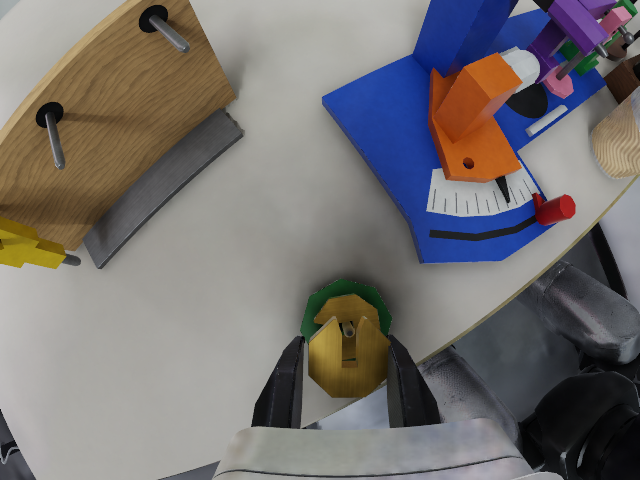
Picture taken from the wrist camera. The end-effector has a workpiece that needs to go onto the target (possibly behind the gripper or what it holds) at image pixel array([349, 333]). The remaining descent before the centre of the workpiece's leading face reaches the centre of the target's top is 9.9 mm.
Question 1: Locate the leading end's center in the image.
[348, 353]

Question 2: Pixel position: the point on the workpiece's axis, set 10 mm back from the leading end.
[349, 358]

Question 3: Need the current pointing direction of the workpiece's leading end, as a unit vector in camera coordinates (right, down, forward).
[0.03, 0.13, 0.99]

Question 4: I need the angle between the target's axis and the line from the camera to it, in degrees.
10

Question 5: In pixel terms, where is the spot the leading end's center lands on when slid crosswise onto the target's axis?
[351, 336]

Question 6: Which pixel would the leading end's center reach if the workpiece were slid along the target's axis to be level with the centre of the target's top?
[347, 349]

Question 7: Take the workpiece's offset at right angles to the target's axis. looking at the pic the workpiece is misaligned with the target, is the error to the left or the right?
to the left

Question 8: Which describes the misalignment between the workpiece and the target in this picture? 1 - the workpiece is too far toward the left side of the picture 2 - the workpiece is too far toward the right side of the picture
1

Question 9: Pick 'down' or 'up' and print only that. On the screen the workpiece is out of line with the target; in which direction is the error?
down

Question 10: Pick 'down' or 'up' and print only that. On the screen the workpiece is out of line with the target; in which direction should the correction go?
up

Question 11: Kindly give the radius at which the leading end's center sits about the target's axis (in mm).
8.4
